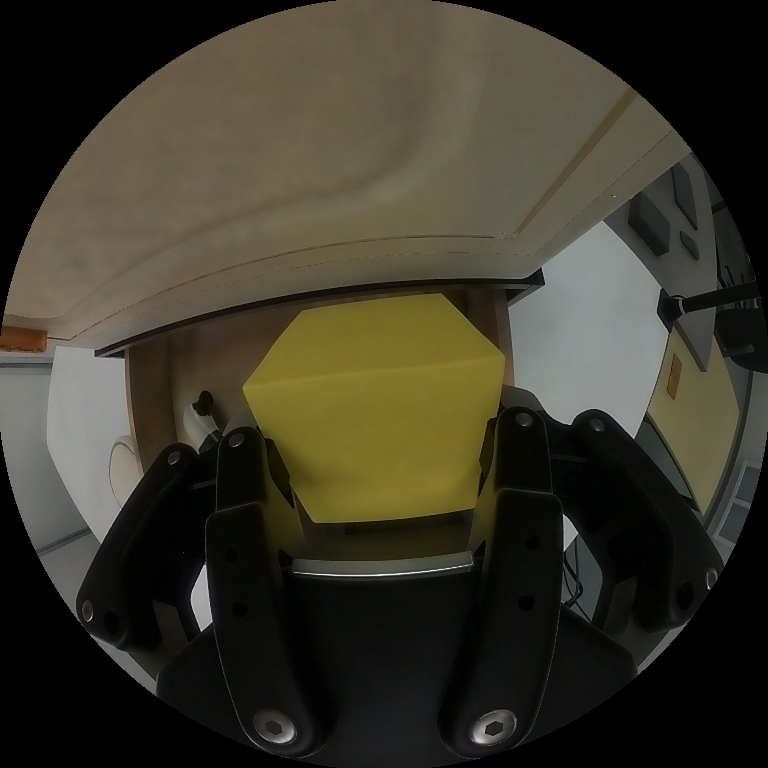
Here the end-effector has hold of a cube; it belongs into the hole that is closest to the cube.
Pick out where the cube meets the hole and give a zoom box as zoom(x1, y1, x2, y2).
zoom(200, 210, 610, 620)
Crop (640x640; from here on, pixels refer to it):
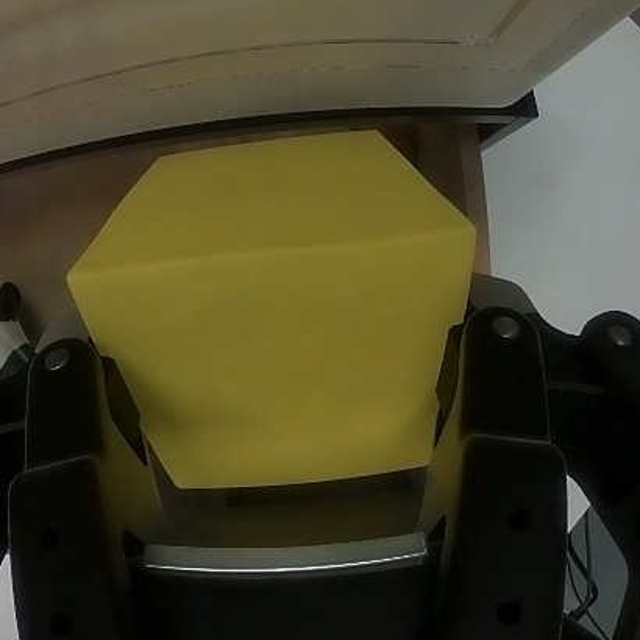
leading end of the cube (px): (295, 389)
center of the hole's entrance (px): (309, 414)
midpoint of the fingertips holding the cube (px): (278, 241)
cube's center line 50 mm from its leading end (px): (271, 224)
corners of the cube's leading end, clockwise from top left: (204, 329), (379, 310), (429, 467), (176, 491)
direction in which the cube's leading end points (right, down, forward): [0.11, 0.84, 0.53]
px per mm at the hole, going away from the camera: 2.3
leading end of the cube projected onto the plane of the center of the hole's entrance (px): (299, 419)

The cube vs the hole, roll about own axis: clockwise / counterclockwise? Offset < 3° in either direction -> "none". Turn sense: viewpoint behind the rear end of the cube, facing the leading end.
none

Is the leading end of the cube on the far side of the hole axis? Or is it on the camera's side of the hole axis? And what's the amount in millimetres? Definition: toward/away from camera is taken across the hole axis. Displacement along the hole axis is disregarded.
camera's side, 1.6 mm

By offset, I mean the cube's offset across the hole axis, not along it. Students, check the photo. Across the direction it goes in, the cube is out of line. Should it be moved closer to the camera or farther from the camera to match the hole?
Farther

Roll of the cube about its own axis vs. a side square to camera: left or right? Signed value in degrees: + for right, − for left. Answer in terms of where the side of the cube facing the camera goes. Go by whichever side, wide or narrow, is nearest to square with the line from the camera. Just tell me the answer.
-3

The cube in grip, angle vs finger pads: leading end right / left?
right

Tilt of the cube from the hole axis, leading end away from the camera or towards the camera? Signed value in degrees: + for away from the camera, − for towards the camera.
7

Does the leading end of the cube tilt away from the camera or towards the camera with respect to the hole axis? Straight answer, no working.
away
